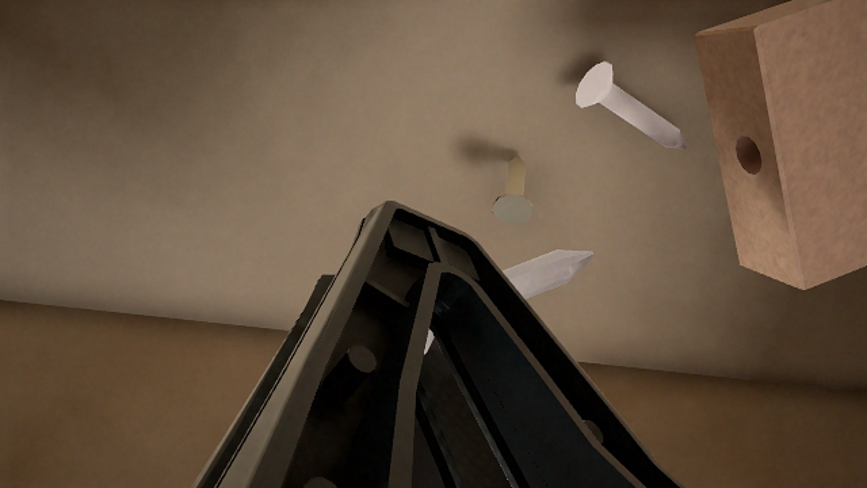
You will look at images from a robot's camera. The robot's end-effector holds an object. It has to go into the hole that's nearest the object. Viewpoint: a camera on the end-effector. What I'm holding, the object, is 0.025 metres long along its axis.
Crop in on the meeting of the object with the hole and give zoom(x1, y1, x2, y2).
zoom(390, 50, 780, 440)
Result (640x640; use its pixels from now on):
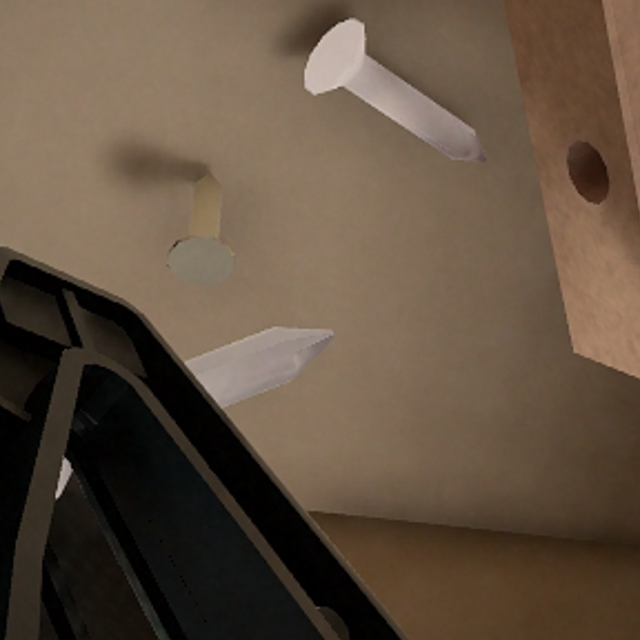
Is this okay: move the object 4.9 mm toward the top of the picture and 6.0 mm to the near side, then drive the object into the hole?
Yes. It's already straight, so go ahead.
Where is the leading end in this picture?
[332, 334]
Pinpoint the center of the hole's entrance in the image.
[587, 172]
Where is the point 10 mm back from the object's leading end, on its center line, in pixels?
[215, 380]
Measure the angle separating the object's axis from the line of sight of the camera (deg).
72
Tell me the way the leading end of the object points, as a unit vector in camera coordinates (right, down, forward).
[0.93, -0.35, 0.11]
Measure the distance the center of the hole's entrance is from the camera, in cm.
10.0 cm
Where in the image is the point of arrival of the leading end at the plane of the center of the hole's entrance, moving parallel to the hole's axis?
[571, 245]
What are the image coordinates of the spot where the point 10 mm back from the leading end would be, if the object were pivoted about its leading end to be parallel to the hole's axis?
[214, 378]
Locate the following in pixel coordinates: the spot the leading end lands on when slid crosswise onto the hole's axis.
[334, 264]
